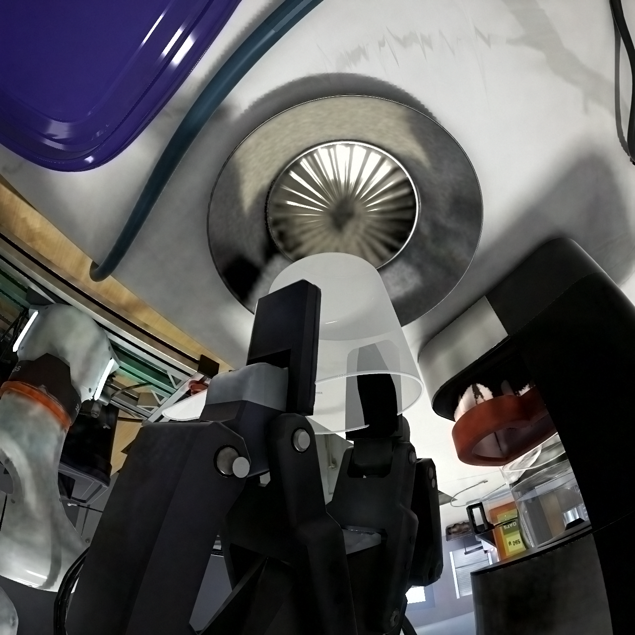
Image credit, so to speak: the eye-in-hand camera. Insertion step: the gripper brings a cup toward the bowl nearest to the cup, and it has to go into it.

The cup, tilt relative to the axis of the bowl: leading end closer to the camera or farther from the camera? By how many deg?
Closer, 10°
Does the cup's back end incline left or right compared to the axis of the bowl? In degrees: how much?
Right, 3°
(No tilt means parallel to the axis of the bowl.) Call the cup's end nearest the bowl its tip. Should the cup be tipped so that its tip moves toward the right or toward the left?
Its tip should move toward the right.
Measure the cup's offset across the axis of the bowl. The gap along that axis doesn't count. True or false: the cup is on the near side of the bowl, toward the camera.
False
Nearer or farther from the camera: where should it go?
nearer
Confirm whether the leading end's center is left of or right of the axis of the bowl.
Left
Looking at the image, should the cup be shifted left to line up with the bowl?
No
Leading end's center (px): (325, 292)
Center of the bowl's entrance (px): (351, 241)
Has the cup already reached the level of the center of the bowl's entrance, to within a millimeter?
No
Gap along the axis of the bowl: 31.8 mm
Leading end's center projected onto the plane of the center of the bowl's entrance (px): (320, 249)
